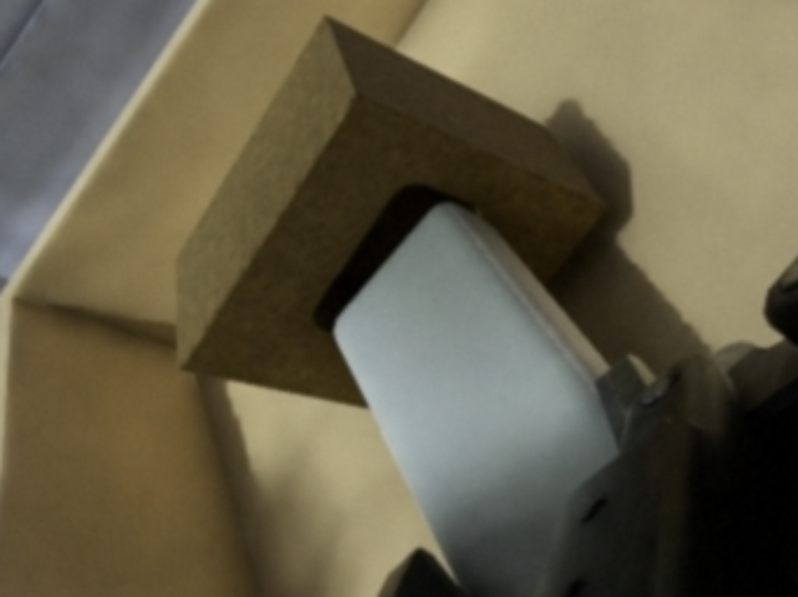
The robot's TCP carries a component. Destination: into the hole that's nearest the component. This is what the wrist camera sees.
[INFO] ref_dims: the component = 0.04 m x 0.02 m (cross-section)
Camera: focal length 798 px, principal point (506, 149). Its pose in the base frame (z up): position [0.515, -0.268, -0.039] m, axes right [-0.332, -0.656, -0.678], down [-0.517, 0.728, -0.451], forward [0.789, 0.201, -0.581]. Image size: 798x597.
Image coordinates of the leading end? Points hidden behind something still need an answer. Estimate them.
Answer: (408, 271)
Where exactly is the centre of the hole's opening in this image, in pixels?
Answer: (397, 268)
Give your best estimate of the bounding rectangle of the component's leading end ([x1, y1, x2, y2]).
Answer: [334, 200, 479, 338]
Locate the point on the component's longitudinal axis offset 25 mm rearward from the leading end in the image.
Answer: (458, 347)
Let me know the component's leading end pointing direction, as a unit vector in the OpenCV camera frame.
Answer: [-0.49, -0.50, 0.72]
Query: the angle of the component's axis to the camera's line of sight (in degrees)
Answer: 46 degrees
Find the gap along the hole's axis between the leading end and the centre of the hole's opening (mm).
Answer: 2 mm
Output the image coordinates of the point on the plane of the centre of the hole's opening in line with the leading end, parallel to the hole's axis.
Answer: (406, 264)
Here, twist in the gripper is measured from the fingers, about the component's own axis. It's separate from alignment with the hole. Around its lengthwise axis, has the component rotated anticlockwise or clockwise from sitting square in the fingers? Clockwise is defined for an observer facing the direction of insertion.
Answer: Anticlockwise
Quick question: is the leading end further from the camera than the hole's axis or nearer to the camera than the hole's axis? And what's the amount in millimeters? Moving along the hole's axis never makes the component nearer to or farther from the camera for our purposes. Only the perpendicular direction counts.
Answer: 0 mm
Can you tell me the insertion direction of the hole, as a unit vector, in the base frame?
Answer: [1.00, 0.00, 0.00]
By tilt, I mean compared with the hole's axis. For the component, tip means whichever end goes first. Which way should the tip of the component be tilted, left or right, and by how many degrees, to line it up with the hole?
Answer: Right, 9 degrees
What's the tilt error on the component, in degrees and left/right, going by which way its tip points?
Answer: 9° left
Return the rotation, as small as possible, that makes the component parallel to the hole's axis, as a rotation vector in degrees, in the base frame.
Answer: [0, 8, -6]
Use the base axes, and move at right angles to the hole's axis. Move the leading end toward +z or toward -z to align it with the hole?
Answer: +z
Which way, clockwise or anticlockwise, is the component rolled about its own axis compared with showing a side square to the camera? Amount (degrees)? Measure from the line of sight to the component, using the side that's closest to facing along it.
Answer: Anticlockwise, 22 degrees
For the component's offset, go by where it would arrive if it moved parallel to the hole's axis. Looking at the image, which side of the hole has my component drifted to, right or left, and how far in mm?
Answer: Right, 2 mm
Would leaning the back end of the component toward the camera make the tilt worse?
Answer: No
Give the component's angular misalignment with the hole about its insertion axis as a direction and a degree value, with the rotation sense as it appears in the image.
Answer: clockwise 11 deg
